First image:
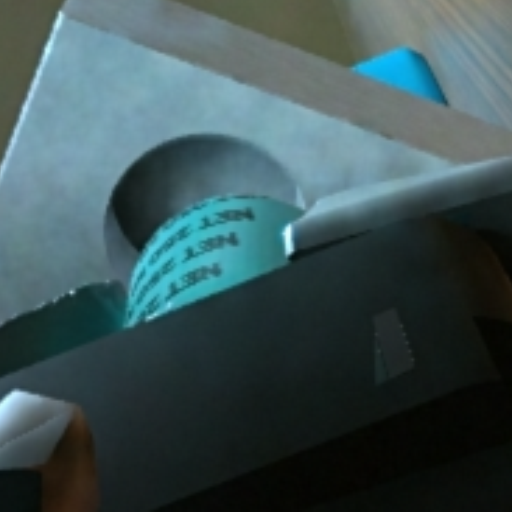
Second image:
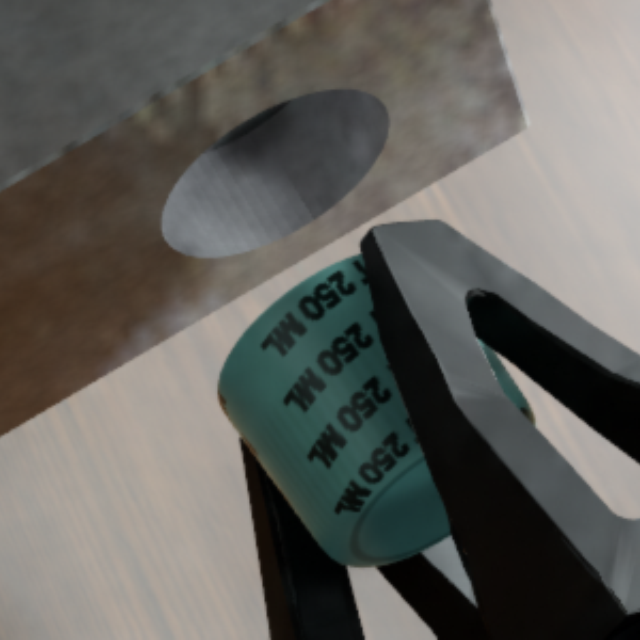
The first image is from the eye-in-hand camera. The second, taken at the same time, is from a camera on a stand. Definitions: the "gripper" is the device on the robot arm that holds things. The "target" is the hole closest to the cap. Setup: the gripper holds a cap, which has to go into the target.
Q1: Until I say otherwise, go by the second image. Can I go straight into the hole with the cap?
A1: No. Tilt the cap's back end 4 degrees to the left, pivoting on its leading end. Move the cap 5.2 mm to the right and 1.2 mm toward the viewer. Then slide it straight in.
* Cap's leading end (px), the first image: (245, 296)
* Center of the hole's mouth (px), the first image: (206, 230)
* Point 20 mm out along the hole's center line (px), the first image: (208, 286)
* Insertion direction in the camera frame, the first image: [-0.05, -0.21, 0.98]
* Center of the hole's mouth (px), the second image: (276, 175)
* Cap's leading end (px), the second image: (322, 328)
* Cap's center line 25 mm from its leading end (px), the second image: (425, 475)
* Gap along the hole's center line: 22.1 mm
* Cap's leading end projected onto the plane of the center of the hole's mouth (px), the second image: (245, 199)
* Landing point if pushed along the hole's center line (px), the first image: (238, 233)
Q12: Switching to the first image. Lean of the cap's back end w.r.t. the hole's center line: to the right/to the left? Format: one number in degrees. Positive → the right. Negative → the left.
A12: -4
